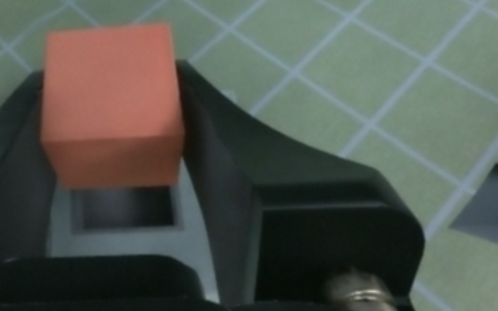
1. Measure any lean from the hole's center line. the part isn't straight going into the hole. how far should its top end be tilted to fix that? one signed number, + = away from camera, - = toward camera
-2°

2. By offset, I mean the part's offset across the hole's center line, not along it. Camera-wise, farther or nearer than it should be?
Farther
